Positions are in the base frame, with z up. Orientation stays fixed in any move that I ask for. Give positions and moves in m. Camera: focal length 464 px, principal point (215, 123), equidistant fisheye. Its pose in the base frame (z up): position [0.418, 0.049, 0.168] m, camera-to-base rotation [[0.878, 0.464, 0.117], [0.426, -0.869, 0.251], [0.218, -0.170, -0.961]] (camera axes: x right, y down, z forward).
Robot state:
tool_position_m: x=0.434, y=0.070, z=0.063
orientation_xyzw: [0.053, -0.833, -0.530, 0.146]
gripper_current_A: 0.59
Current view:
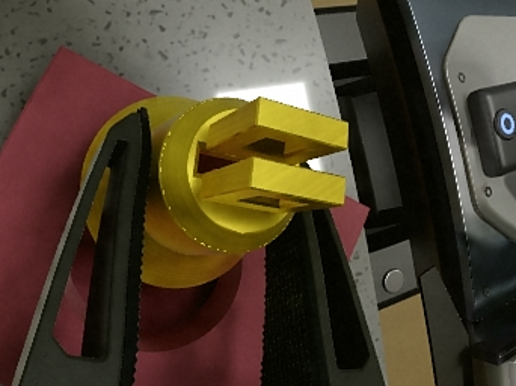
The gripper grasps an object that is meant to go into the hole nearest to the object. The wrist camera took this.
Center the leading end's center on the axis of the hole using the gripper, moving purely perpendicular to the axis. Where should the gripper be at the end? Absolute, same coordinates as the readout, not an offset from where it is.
x=0.438, y=0.048, z=0.063
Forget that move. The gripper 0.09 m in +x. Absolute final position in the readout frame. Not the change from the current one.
x=0.524, y=0.070, z=0.063
